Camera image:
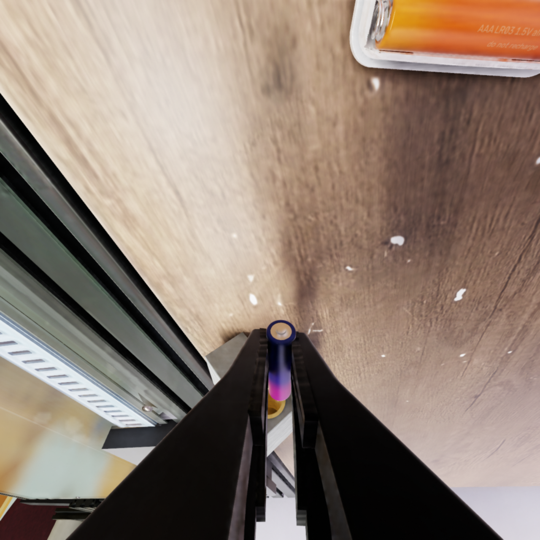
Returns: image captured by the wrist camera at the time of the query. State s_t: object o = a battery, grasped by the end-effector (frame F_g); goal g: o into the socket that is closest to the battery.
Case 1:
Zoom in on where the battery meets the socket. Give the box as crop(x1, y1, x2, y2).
crop(230, 350, 340, 460)
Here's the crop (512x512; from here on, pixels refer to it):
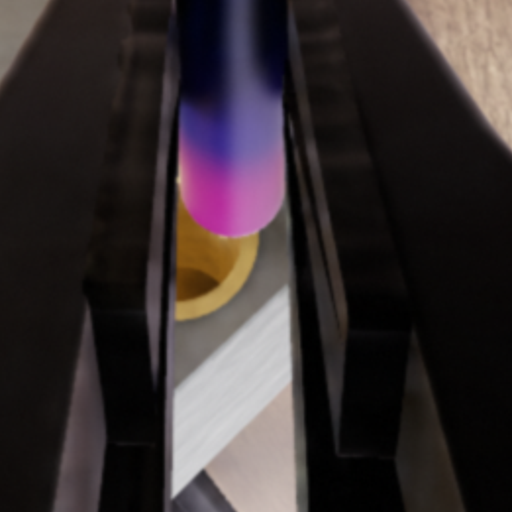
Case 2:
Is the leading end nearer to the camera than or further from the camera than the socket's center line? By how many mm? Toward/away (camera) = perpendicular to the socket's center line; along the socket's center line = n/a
Nearer, 1 mm
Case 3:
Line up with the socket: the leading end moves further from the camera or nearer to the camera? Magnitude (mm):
Further, 1 mm
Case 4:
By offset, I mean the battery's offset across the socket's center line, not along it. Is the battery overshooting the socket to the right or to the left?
right
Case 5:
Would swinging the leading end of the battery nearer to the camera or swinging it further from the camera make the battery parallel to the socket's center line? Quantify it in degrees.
Further, 1°
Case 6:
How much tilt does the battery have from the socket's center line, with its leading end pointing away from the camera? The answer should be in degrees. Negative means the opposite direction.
-1
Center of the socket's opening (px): x=177, y=230
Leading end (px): x=232, y=186
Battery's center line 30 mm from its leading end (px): x=235, y=13
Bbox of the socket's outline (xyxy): [112, 165, 242, 301]
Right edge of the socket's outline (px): x=242, y=230
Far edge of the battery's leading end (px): x=231, y=134
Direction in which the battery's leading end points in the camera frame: [0.02, 0.77, 0.64]
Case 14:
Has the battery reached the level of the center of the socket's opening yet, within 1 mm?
No
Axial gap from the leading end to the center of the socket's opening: 12 mm
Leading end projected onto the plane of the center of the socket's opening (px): x=230, y=236
